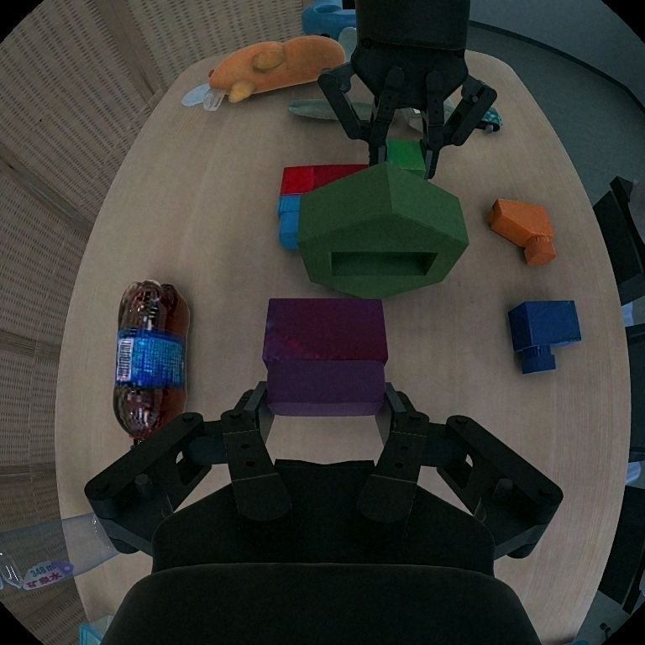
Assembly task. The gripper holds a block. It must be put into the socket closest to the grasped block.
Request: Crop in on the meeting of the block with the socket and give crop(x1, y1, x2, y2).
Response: crop(160, 150, 560, 550)
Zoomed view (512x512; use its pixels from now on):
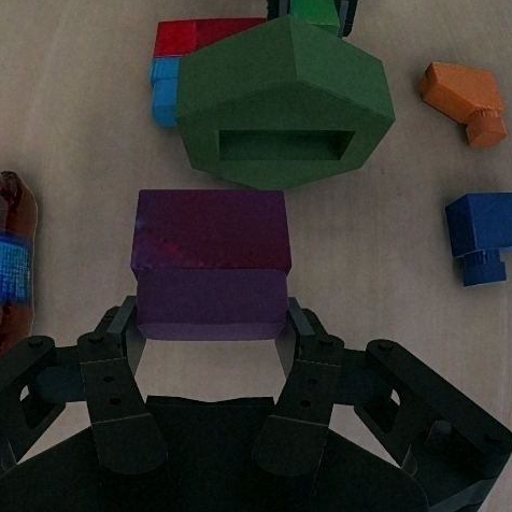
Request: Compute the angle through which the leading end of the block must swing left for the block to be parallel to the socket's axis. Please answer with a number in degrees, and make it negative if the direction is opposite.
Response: -3
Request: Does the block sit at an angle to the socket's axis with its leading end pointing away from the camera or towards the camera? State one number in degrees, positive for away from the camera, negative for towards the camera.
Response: 16
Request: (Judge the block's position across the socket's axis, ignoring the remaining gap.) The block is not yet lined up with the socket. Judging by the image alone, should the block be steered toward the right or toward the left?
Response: Toward the right
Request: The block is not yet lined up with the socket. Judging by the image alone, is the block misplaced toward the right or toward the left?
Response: Toward the left
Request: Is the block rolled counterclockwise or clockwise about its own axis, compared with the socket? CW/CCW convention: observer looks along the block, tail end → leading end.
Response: clockwise
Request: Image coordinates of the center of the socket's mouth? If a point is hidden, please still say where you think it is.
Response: (283, 146)
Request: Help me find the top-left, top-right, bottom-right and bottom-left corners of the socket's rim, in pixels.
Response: (214, 130), (356, 131), (339, 160), (218, 160)
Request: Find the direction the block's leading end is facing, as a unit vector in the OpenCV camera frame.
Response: [0.00, -0.86, 0.51]
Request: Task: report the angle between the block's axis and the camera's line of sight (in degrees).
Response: 57°
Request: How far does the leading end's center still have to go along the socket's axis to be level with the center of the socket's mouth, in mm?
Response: 31.6 mm
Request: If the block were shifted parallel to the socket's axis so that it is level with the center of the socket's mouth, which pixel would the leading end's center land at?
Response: (212, 145)
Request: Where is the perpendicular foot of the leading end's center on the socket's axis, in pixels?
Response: (286, 208)
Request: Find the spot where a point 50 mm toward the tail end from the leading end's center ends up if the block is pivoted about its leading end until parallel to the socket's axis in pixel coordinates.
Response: (209, 319)
